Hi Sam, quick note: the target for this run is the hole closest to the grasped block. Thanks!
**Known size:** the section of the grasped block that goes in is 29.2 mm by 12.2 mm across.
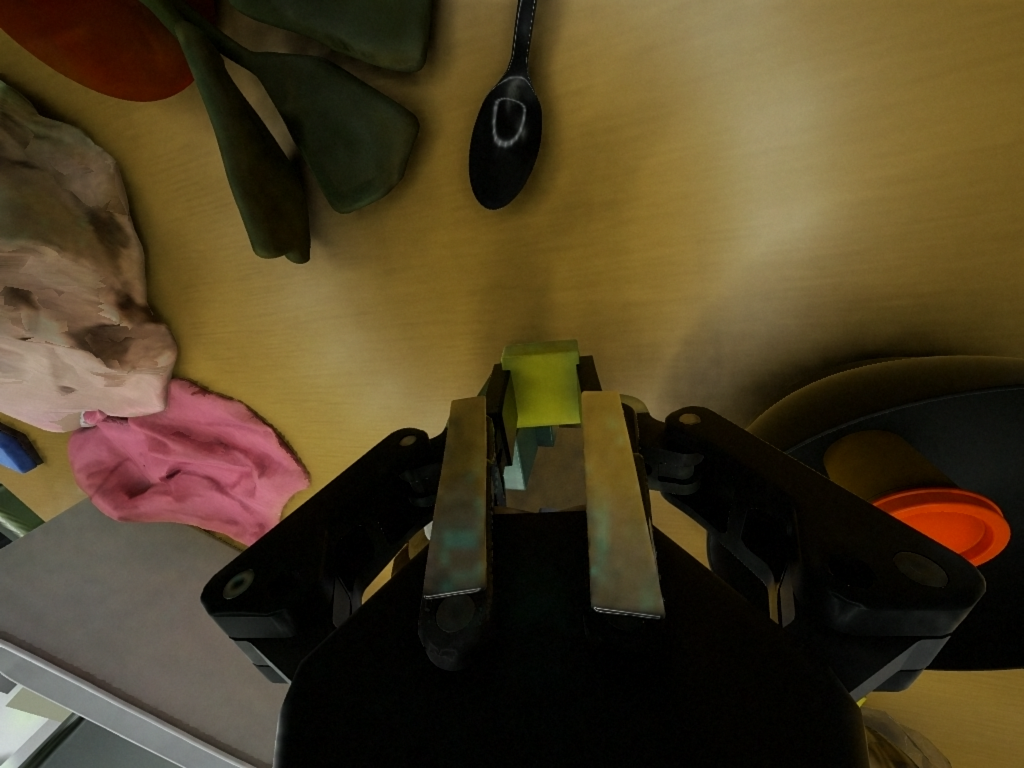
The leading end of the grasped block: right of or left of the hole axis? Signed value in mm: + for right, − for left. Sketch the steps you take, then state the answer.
Leading end at (547, 418), hole at (568, 522)
Gap along the axis ≈ 60.7 mm
Pushed straight in, it lands at (561, 518)
Its miss has a component of 6.7 px left
Scale that way ≈ 2.04 px/mm
Offset = 6.7 / 2.04 = 3.3 mm
Answer: -3.3
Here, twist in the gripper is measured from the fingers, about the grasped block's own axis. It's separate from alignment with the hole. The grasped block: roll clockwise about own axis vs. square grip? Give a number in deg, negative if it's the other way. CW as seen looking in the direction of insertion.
1
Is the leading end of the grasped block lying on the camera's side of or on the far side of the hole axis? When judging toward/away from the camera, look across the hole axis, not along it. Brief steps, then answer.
Leading end at (547, 418), hole at (568, 522)
Gap along the axis ≈ 60.7 mm
Pushed straight in, it lands at (561, 518)
Its miss has a component of 4.8 px away from the camera
Scale that way ≈ 1.65 px/mm
Offset = 4.8 / 1.65 = 2.9 mm
Answer: far side
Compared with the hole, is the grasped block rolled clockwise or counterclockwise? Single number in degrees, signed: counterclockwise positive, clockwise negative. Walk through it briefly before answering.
Across its leading end, its midline runs from (514, 421) to (581, 416)
Matched to the hole, that would run from (515, 417) to (581, 420)
So it's rolled about 11° counterclockwise
Answer: 11
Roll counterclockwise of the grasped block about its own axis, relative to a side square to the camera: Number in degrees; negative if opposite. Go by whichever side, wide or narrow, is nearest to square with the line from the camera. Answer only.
-4
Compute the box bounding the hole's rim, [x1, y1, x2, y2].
[532, 506, 604, 540]
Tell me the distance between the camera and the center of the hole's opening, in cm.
19.8 cm
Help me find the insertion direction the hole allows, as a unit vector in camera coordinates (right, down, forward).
[0.16, 0.86, 0.48]
